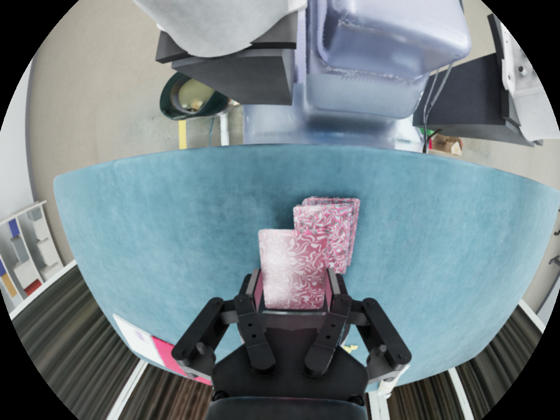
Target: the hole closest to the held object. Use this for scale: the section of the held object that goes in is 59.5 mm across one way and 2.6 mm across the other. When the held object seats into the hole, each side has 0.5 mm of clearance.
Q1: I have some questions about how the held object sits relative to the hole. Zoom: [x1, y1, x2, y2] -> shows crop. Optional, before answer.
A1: [230, 200, 360, 330]
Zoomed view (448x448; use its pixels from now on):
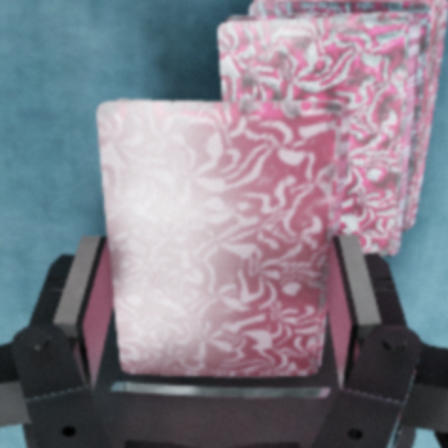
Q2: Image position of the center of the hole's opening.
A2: (220, 391)
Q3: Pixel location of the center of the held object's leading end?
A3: (221, 376)
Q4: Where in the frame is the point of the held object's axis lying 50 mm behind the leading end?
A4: (224, 243)
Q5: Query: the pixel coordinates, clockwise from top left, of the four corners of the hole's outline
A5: (120, 382), (322, 388), (322, 396), (118, 390)
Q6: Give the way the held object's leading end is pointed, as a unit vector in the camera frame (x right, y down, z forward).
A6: [0.02, 0.95, 0.31]
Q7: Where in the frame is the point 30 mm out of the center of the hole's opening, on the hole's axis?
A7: (223, 321)
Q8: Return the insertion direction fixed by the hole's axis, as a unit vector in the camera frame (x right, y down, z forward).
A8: [0.02, 0.94, 0.34]
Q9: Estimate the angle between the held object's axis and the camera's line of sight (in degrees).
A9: 44°
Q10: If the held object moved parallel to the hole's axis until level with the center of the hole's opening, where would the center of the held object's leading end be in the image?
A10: (221, 383)
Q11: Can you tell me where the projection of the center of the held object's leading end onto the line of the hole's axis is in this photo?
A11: (221, 384)
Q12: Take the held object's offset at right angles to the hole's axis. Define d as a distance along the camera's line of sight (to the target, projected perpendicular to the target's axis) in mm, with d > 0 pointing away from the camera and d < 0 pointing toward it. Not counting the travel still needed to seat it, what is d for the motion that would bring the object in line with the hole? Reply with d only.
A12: -3.5
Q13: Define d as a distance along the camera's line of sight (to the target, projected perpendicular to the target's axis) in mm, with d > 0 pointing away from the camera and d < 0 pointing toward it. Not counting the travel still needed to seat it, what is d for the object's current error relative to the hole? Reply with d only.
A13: 3.5
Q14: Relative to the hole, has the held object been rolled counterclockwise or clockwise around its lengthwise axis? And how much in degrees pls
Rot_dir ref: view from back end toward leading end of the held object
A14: counterclockwise, 1°
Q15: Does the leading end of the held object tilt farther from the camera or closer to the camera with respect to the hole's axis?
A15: closer
